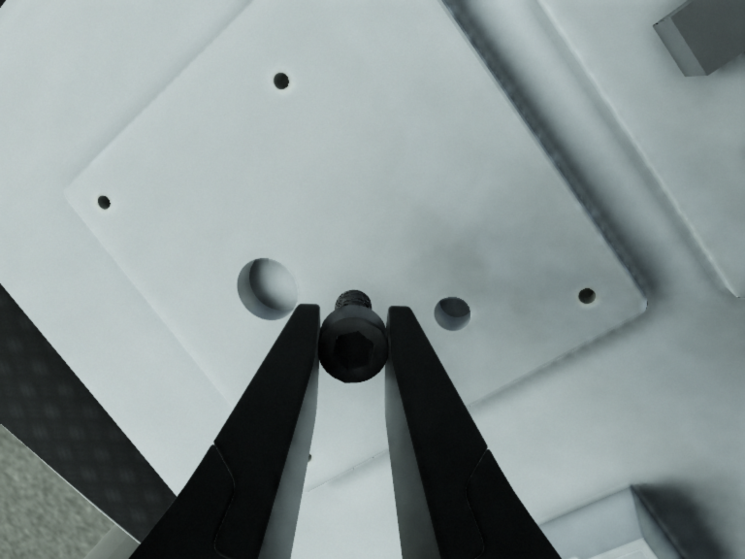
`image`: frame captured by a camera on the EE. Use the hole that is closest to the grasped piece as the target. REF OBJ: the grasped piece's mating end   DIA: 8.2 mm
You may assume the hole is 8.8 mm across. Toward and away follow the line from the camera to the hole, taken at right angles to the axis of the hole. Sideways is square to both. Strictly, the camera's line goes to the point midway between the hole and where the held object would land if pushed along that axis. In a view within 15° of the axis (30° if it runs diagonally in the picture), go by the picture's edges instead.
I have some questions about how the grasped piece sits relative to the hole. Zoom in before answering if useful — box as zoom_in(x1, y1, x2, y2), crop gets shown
zoom_in(230, 130, 570, 470)
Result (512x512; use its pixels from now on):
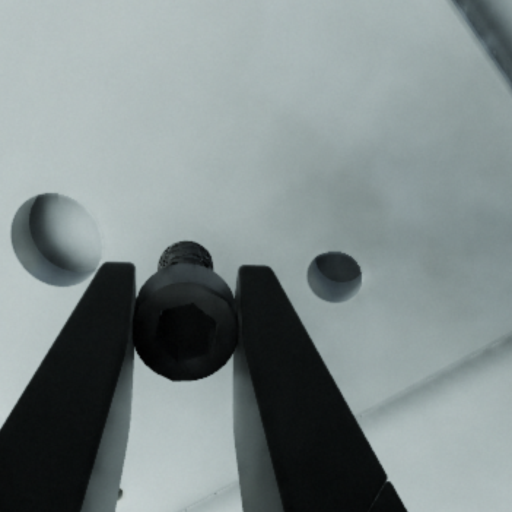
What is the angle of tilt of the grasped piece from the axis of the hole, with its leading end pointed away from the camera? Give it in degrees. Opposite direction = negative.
11
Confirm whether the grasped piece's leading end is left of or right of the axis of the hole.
Left
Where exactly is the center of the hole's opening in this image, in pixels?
(334, 277)
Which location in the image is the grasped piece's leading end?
(185, 266)
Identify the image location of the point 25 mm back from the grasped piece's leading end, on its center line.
(185, 324)
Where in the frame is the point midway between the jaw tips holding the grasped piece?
(184, 288)
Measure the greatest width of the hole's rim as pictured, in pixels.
54 px
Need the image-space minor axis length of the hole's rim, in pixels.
50 px
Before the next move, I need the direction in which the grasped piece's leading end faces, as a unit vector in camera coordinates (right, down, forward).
[-0.03, -0.24, 0.97]
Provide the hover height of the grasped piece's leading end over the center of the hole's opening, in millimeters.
17.1 mm
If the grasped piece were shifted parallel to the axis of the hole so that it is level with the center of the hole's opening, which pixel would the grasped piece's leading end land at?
(212, 231)
